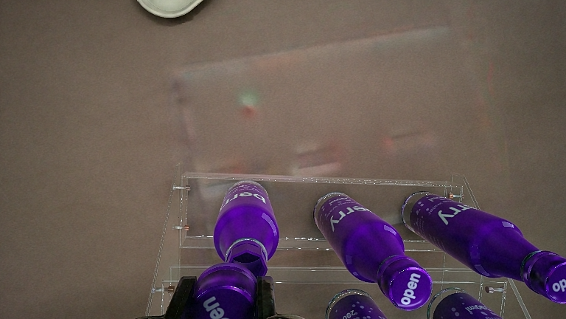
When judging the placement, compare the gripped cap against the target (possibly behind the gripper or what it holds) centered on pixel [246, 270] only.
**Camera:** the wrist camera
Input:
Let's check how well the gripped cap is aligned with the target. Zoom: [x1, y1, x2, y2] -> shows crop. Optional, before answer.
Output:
[150, 169, 300, 319]
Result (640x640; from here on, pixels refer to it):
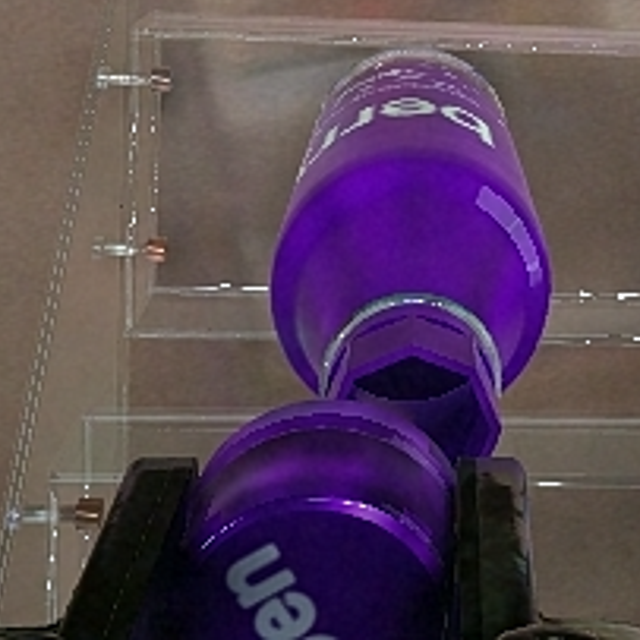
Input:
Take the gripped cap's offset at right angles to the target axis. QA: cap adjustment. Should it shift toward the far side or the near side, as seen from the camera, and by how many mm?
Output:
Far side, 6.9 mm
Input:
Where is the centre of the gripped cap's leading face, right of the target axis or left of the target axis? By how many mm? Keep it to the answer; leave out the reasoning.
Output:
Left, 9.1 mm
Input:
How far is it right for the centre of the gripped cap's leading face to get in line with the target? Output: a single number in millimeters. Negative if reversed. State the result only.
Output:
9.1
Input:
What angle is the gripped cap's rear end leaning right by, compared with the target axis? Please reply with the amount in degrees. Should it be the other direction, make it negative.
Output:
-2
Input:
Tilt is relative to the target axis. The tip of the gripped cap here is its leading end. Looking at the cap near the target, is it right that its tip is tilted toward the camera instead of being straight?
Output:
Yes
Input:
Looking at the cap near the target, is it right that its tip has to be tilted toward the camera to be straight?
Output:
No
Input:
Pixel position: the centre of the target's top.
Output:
(412, 432)
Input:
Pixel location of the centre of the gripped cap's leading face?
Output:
(328, 528)
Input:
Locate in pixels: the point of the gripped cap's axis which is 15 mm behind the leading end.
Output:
(314, 614)
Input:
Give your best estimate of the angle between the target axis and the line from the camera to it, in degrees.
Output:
23 degrees
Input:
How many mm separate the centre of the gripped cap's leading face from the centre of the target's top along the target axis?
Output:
41.6 mm
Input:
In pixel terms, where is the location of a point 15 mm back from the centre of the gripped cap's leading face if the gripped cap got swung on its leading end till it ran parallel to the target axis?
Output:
(320, 602)
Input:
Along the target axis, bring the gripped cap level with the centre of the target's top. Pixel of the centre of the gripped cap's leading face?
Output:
(345, 381)
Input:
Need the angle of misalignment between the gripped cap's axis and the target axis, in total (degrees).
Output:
5 degrees
